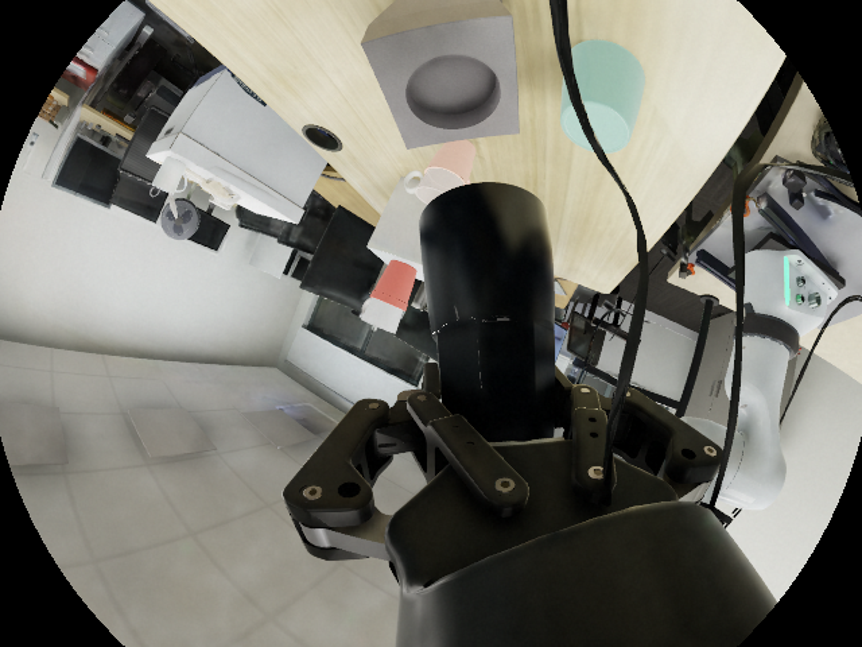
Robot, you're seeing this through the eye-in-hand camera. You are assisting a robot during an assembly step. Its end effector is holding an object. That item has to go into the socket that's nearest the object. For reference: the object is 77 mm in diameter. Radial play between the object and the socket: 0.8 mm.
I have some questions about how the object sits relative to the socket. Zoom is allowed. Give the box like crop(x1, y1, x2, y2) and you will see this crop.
crop(300, 30, 810, 540)
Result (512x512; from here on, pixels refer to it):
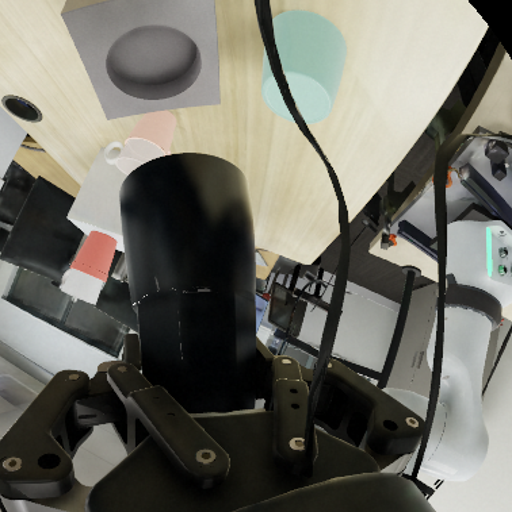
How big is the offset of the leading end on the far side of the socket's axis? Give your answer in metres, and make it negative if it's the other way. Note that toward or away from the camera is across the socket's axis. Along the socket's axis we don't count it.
0.0108
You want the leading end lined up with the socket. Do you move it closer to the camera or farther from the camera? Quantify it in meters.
Closer, 0.0108 m
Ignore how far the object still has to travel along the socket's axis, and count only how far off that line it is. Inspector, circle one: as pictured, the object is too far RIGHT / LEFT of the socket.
Right
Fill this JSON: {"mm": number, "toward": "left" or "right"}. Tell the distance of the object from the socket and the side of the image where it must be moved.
{"mm": 8.0, "toward": "left"}
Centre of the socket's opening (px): (154, 65)
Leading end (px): (184, 195)
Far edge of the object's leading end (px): (186, 225)
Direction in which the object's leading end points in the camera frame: [-0.01, -0.96, 0.28]
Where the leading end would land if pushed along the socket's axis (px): (165, 74)
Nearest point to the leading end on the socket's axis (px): (169, 185)
